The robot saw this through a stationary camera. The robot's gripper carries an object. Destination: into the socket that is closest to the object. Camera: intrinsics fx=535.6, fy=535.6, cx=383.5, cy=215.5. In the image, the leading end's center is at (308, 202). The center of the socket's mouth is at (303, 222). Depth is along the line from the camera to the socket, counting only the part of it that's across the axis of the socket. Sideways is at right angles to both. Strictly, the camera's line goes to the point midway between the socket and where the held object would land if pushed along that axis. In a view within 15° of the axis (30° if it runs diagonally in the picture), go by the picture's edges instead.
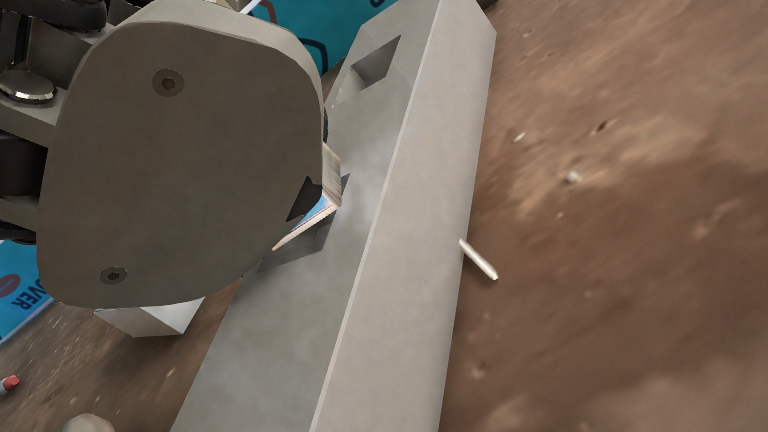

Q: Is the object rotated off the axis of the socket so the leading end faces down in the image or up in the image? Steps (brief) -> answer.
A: Leading end at (308, 202)
10 mm back along its center line: (279, 173)
If it were straight, that would be at (277, 175)
The difference has a component of 2.0 px up in the image
At about 4.42 px/mm, that's 2.0 / 4.42 = 0.5 mm
Its tail end leans asin(0.5 / 10) = 3° that way, so its leading end points down in the image
=> Down
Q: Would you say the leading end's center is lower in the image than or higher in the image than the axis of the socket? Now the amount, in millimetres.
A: 4.2 mm higher
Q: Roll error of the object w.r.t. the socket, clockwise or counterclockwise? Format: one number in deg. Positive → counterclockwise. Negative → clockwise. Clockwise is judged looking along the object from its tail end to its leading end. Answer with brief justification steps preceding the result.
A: Across its leading end, its midline runs from (276, 224) to (340, 180)
Matched to the socket, that would run from (280, 213) to (338, 190)
So it's rolled about 22° counterclockwise
=> 22
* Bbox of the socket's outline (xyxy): [255, 172, 350, 274]
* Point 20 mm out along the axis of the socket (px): (240, 167)
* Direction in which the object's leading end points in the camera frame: [0.58, 0.64, 0.50]
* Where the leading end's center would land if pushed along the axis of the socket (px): (314, 208)
